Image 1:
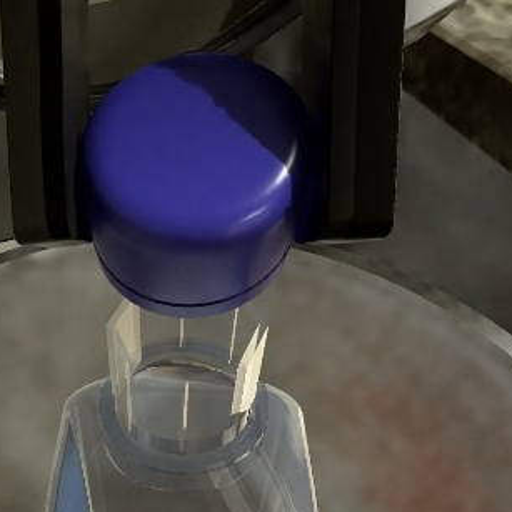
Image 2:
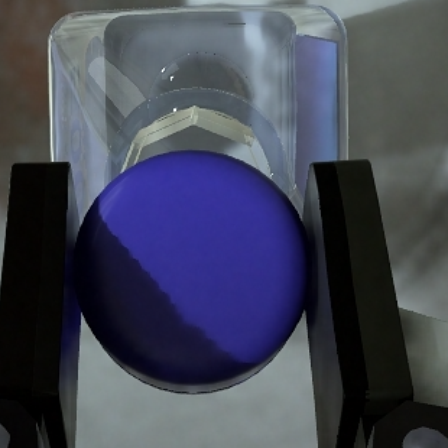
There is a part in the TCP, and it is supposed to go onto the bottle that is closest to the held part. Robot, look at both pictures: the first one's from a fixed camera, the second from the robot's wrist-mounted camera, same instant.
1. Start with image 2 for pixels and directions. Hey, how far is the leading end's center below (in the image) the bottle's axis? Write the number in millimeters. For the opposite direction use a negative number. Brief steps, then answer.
Leading end at [191, 286], bottle at [194, 200]
Gap along the axis ≈ 11.0 mm
Pushed straight on, it lands at [192, 268]
Its miss has a component of 68.5 px down in the image
Scale that way ≈ 6.3 px/mm
Offset = 68.5 / 6.3 = 10.9 mm
So: 10.9
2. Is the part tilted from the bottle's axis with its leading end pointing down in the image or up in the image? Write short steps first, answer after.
Leading end at [191, 286]
20 mm back along its center line: [191, 263]
If it were straight, that would be at [189, 324]
The difference has a component of 57.8 px up in the image
At about 7.55 px/mm, that's 57.8 / 7.55 = 7.7 mm
Its back end leans asin(7.7 / 20) = 23° that way, so its leading end points down in the image
So: down
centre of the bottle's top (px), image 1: [185, 325]
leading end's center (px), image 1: [190, 229]
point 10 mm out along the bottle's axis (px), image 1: [187, 277]
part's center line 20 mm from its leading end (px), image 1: [193, 145]
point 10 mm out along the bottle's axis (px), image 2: [193, 211]
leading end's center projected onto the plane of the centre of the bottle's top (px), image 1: [188, 282]
